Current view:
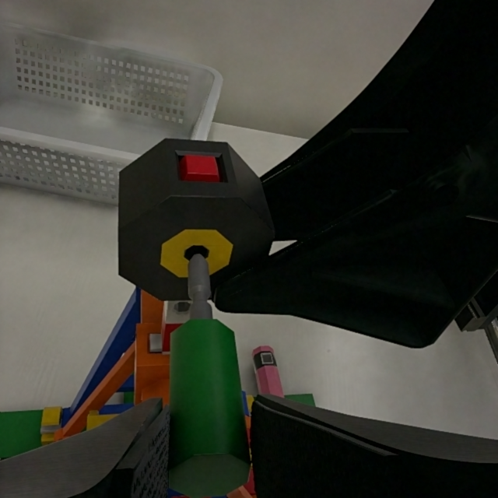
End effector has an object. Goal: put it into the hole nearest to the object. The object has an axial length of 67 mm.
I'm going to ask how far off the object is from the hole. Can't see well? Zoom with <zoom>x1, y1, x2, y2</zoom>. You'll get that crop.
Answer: <zoom>100, 190, 270, 360</zoom>
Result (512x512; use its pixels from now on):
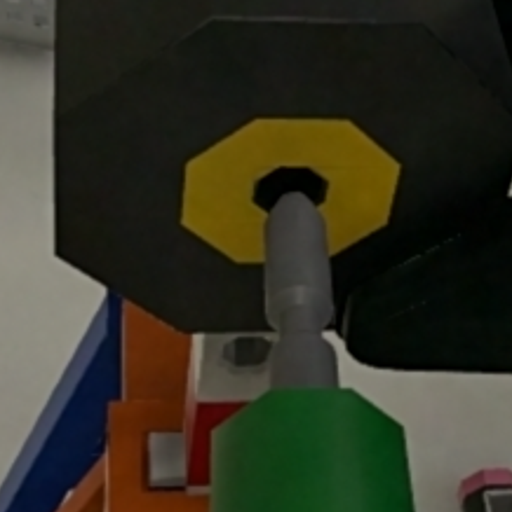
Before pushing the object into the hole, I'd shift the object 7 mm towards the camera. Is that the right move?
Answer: No. That move goes the wrong way. Swing the object's back end 3° right and 11° away from the camera, pivoting on its leading end. Move the object 7 mm away from the camera. Then guide it straight in.
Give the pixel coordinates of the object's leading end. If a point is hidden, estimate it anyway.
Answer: (293, 202)
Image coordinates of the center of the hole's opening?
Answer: (290, 193)
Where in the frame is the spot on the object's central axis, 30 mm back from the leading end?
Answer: (305, 423)
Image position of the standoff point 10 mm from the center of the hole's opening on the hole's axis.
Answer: (301, 266)
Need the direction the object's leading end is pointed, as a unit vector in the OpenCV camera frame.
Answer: [-0.12, -0.59, 0.80]
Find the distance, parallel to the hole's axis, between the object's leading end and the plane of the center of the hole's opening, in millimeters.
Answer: 7 mm
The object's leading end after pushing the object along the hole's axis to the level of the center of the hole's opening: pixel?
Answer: (286, 150)
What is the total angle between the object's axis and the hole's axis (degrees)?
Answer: 12°
